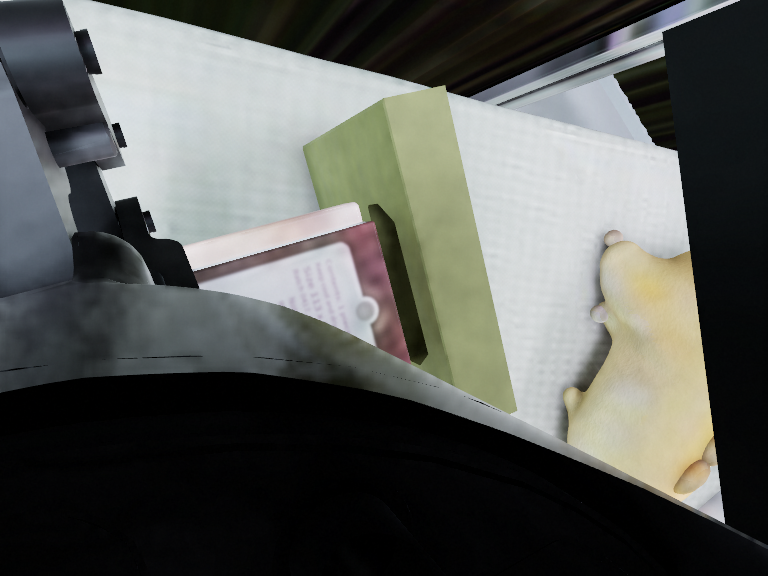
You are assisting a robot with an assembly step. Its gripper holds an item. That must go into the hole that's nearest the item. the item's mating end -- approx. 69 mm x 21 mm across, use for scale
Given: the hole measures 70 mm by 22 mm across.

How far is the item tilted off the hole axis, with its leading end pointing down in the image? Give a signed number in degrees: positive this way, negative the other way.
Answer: 0
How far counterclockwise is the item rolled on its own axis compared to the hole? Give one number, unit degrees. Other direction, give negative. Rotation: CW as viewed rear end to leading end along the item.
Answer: 0
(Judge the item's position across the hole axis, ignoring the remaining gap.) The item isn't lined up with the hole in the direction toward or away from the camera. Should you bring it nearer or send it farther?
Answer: Farther
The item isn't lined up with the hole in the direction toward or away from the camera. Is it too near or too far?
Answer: Too near
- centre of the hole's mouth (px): [399, 287]
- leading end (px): [382, 296]
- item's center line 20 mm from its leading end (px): [331, 314]
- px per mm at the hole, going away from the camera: 1.0
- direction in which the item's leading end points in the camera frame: [0.87, -0.31, 0.38]
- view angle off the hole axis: 67°
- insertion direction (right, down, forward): [0.88, -0.32, 0.37]
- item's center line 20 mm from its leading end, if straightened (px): [331, 314]
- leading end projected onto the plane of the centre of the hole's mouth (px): [423, 281]
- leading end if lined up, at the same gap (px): [362, 301]
